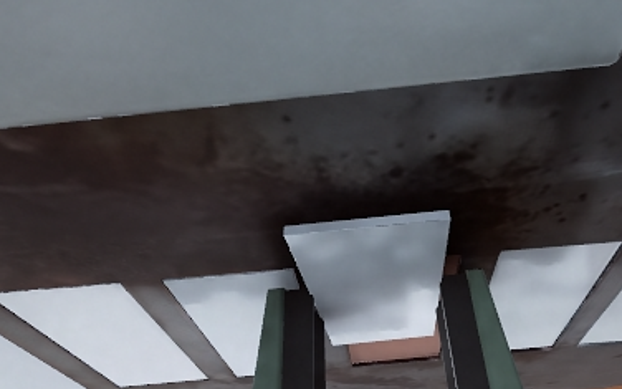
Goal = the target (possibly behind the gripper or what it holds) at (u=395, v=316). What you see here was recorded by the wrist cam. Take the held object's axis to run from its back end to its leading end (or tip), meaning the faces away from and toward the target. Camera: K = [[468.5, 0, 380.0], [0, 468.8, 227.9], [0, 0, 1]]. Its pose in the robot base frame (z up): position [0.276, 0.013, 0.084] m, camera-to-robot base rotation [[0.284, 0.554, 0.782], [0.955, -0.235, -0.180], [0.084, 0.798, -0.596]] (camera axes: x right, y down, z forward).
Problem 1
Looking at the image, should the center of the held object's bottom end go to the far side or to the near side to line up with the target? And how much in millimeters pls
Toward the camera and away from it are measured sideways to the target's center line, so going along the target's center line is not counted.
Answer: 29 mm to the far side
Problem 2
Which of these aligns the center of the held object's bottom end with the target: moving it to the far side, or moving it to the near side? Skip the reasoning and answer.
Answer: far side
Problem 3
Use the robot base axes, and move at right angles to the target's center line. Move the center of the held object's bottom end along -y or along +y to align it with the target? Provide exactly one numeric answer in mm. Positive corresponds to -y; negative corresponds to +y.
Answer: 2
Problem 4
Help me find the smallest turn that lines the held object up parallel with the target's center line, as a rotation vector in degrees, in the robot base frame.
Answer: [-1, -5, 0]
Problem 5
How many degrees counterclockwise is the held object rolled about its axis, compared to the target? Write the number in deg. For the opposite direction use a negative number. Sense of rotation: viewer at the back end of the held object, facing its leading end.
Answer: 2
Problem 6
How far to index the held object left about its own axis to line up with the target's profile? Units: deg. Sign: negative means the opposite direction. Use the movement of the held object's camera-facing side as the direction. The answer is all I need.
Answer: -2
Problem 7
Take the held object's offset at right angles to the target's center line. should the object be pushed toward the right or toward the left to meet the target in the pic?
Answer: toward the right
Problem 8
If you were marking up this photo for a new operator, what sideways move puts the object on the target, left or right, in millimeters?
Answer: Right, 5 mm
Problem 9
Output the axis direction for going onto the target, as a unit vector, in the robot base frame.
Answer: [0.00, 0.00, -1.00]
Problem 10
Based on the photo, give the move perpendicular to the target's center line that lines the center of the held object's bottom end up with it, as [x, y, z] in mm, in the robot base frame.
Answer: [29.7, -1.8, 0.0]
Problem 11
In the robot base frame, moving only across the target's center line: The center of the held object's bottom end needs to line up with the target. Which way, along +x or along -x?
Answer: +x
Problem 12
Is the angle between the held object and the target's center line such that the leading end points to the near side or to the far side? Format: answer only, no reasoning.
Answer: near side
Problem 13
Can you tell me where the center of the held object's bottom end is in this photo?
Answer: (376, 290)
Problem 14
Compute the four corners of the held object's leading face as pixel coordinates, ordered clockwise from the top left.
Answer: (284, 226), (448, 210), (432, 329), (332, 339)
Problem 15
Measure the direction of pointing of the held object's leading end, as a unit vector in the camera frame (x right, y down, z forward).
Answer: [-0.09, -0.85, 0.52]
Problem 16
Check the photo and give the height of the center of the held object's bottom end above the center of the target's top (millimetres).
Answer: 6
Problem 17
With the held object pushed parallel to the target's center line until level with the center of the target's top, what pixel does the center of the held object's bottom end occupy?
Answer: (375, 272)
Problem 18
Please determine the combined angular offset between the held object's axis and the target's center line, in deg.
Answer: 5
